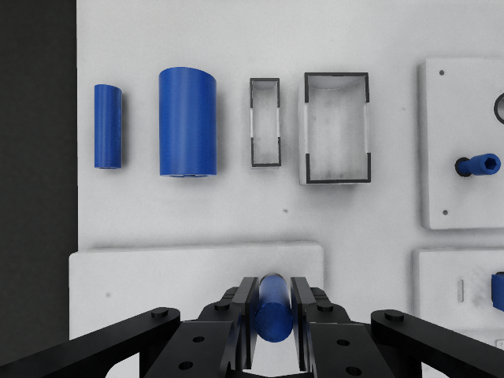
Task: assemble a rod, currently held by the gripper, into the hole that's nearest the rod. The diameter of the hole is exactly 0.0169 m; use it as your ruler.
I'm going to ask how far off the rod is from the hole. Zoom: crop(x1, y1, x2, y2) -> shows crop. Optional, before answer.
crop(220, 260, 330, 370)
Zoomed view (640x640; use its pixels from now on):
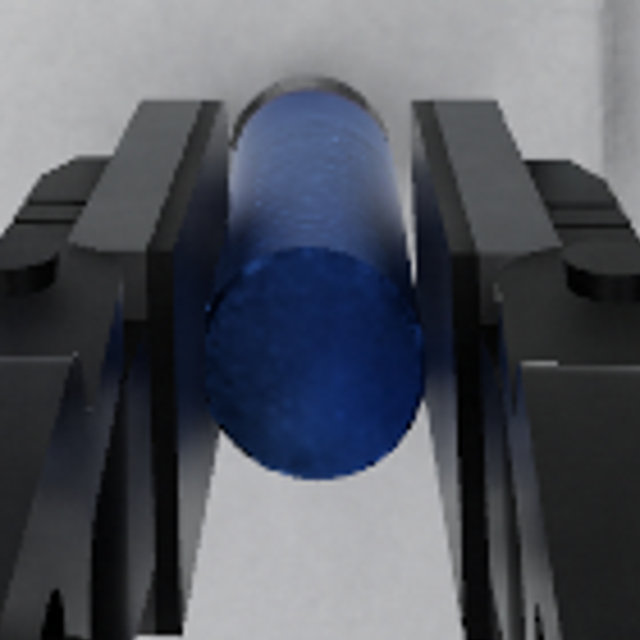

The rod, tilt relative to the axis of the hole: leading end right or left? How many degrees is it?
Right, 5°

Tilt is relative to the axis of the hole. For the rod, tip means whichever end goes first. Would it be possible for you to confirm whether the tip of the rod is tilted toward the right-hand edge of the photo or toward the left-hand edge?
It is tilted toward the right-hand edge.

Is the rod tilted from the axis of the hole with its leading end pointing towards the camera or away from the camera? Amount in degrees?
Away, 7°

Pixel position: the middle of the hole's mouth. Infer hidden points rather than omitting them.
(308, 159)

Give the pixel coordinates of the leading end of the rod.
(314, 166)

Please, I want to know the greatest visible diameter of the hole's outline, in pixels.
166 px

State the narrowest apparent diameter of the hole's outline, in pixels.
159 px

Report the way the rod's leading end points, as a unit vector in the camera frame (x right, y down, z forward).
[0.09, 0.10, 0.99]

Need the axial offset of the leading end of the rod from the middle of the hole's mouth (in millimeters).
3.9 mm

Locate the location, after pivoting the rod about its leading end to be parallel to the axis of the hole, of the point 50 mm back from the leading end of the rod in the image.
(404, 426)

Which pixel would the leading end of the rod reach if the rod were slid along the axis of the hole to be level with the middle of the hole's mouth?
(309, 152)
